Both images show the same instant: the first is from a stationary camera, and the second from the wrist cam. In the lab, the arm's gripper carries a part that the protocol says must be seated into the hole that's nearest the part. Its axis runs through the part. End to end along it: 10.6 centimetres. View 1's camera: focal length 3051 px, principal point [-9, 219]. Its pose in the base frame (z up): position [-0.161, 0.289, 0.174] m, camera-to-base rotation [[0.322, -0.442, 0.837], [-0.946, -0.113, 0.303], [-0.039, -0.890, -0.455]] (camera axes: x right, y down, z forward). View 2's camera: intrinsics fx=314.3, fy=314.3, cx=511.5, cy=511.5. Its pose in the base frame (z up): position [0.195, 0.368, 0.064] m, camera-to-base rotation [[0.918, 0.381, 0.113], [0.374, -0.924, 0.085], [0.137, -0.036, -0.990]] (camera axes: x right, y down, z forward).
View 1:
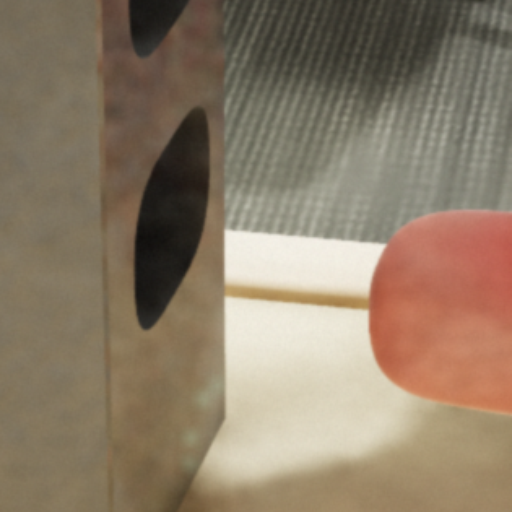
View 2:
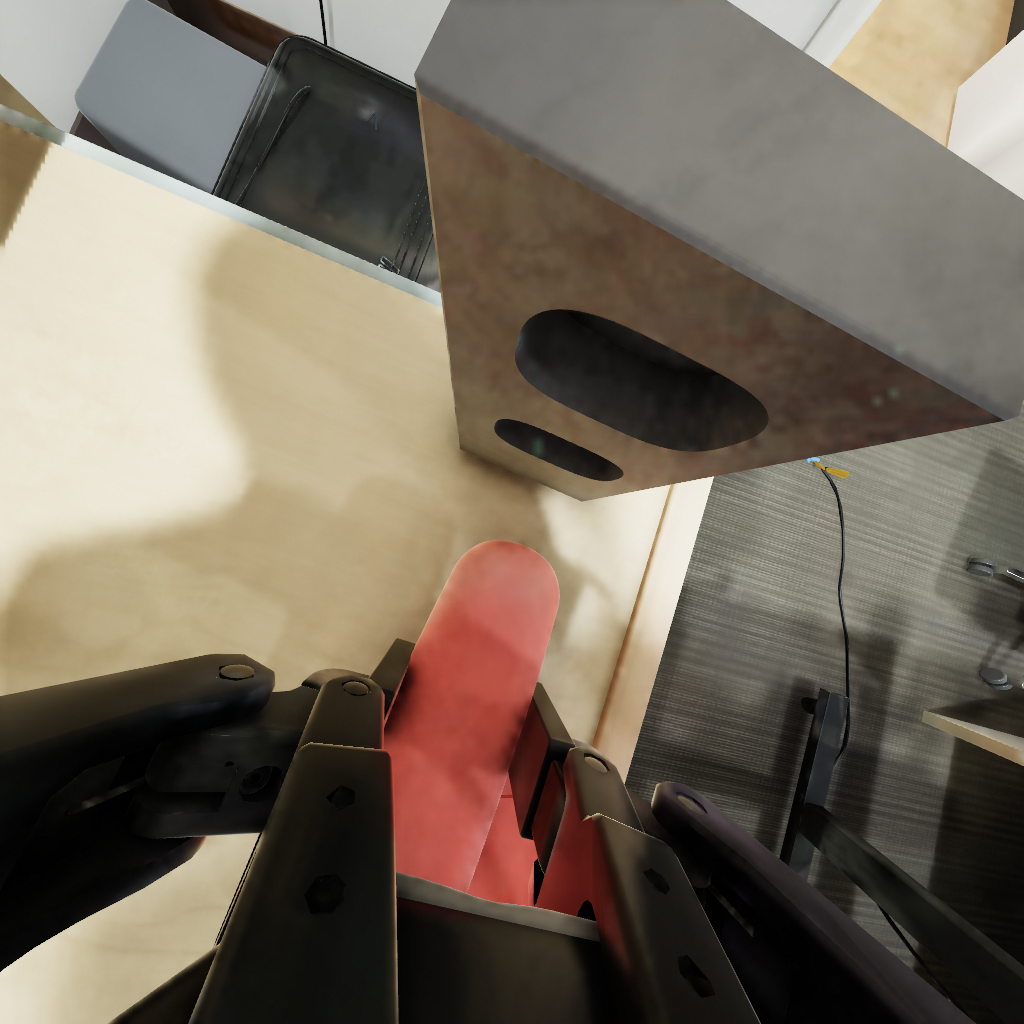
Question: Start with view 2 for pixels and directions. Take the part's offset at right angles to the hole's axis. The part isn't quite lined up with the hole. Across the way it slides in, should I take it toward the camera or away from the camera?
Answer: toward
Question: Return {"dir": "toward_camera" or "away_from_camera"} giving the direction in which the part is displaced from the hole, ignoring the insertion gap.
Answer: {"dir": "away_from_camera"}
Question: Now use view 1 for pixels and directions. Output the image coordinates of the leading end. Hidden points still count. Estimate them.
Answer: [372, 294]
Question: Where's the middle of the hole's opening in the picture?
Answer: [173, 216]
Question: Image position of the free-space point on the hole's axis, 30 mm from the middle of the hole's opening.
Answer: [381, 240]
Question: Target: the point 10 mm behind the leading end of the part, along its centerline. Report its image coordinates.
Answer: [442, 303]
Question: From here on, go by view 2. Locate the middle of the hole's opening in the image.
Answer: [556, 453]
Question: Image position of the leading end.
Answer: [522, 544]
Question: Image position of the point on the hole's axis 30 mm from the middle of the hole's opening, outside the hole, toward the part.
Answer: [518, 549]
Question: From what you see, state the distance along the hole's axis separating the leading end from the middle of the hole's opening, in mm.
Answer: 28
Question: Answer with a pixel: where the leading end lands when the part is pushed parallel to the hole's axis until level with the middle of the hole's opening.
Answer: [554, 462]
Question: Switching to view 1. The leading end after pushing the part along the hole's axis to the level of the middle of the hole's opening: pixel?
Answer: [178, 271]
